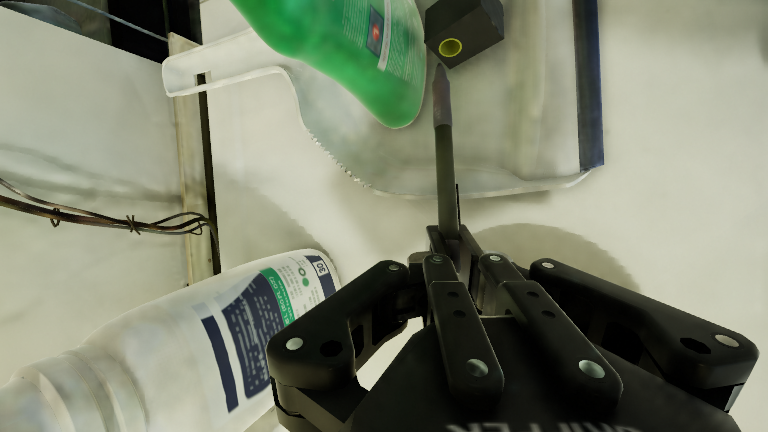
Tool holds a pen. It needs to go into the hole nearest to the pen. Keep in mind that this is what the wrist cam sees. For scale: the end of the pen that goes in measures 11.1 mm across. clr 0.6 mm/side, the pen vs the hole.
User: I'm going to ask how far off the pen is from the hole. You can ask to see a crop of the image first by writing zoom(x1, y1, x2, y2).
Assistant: zoom(400, 20, 510, 130)
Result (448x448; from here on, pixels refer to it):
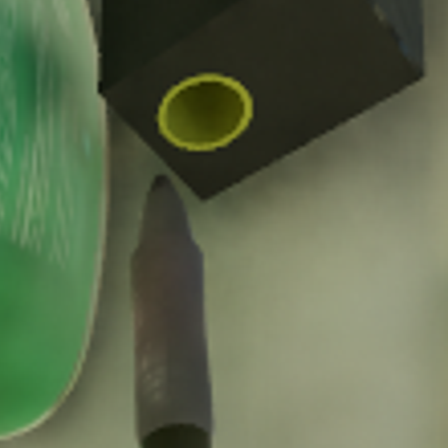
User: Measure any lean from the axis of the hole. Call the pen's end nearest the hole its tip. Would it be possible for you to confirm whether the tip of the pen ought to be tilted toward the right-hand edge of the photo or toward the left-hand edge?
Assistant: It ought to be tilted toward the right-hand edge.
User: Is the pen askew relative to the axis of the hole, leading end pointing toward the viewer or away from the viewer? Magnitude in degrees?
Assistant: Away, 1.4°
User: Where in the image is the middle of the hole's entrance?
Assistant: (204, 113)
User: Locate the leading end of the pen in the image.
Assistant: (161, 180)
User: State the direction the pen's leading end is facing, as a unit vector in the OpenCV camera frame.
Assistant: [0.02, -0.94, 0.33]
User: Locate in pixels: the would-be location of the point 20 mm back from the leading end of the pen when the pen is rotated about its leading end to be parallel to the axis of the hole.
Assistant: (158, 288)
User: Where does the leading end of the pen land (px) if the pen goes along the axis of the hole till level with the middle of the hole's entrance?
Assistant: (163, 107)
